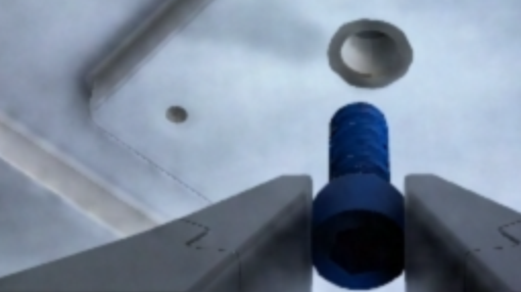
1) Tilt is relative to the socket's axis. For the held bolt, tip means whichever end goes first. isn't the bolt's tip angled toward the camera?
no
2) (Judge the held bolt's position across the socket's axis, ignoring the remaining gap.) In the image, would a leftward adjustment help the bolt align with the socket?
No
